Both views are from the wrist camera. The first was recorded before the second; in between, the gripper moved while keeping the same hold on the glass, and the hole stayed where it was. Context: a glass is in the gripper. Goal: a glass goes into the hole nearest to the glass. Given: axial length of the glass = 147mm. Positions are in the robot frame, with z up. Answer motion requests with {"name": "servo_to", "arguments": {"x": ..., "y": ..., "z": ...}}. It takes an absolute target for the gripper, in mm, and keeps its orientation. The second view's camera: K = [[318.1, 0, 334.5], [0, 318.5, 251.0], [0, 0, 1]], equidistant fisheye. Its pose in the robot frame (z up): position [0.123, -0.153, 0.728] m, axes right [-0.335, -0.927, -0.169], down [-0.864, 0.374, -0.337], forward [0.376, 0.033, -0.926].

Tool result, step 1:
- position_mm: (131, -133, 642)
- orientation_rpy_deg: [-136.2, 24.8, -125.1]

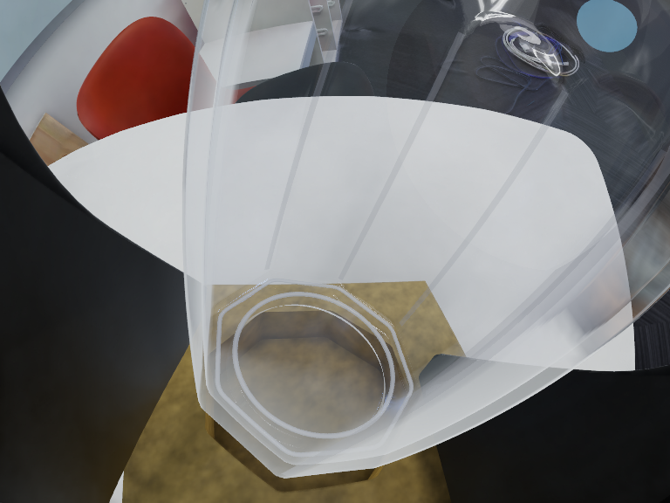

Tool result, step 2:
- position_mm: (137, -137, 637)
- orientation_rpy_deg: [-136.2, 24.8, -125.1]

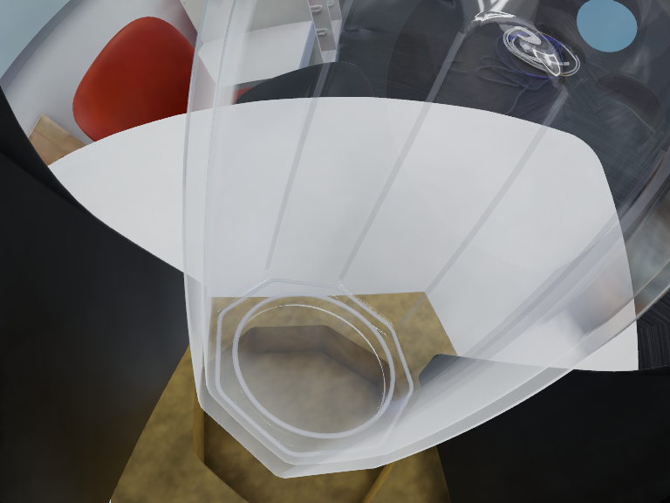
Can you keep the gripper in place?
{"name": "servo_to", "arguments": {"x": 137, "y": -137, "z": 637}}
